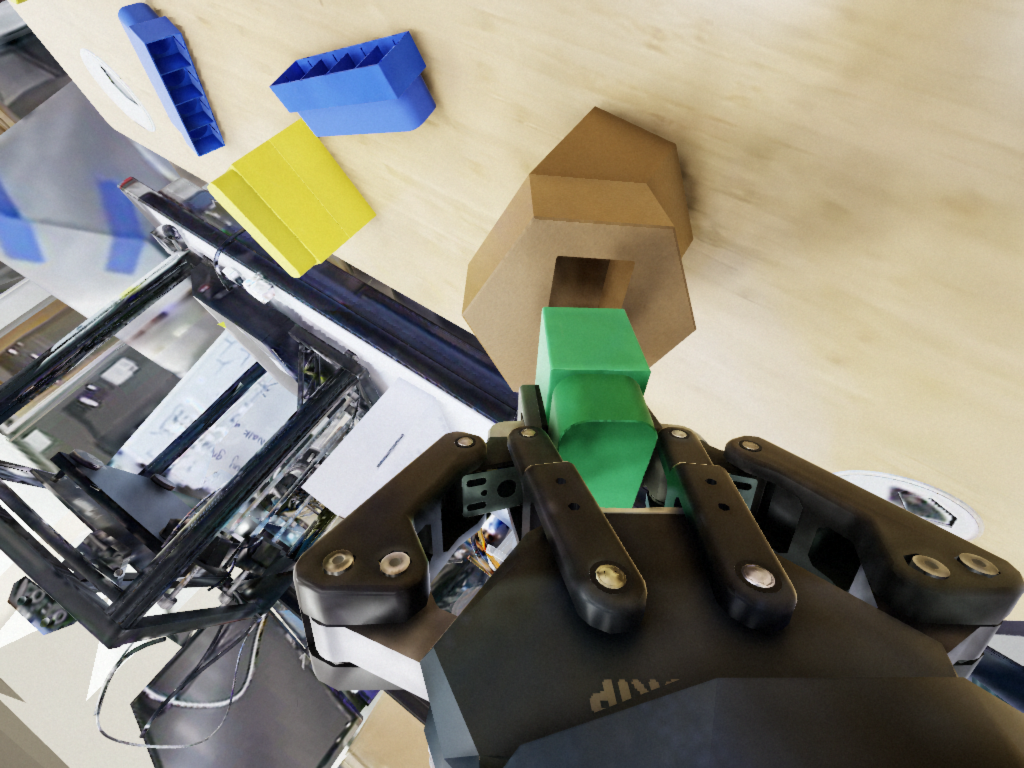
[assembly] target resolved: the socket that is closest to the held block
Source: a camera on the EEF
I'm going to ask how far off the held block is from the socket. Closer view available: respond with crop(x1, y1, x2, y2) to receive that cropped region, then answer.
crop(460, 180, 850, 570)
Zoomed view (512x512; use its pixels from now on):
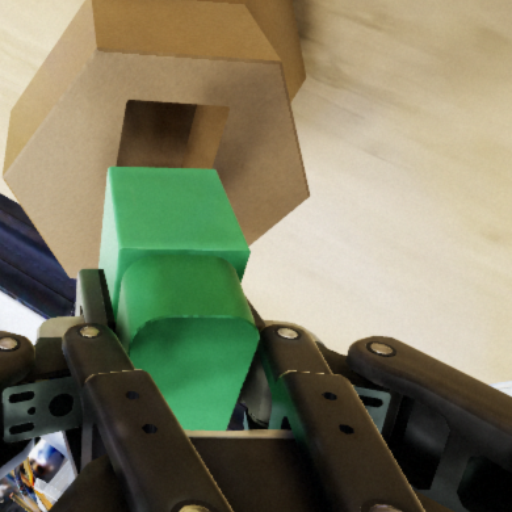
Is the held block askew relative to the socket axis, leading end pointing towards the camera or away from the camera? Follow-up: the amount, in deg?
Away, 4°
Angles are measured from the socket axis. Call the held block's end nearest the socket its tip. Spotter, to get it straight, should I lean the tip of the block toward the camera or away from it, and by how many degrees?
Toward the camera, 4°
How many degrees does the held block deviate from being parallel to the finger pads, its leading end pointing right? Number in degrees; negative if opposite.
0
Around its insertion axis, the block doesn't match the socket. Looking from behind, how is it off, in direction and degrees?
Counter-clockwise by 2°
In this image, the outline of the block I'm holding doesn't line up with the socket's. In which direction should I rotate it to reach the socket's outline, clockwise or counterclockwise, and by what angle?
Clockwise, 2°.
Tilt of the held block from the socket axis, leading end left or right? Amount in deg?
Left, 1°
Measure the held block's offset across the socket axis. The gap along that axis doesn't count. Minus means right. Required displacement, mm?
-7.4 mm
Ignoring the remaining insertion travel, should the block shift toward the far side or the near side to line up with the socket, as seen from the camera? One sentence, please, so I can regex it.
It should shift toward the near side.
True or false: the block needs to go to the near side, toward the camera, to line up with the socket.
True
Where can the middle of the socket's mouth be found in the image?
(159, 188)
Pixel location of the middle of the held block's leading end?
(148, 254)
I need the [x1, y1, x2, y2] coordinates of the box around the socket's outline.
[101, 99, 230, 257]
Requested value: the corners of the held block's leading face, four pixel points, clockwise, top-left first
(107, 166), (217, 168), (180, 323), (93, 322)
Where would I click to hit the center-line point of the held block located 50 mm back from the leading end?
(173, 377)
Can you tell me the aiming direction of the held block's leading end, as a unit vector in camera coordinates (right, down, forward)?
[-0.01, -0.64, 0.77]
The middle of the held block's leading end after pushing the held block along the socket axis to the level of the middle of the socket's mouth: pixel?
(139, 202)
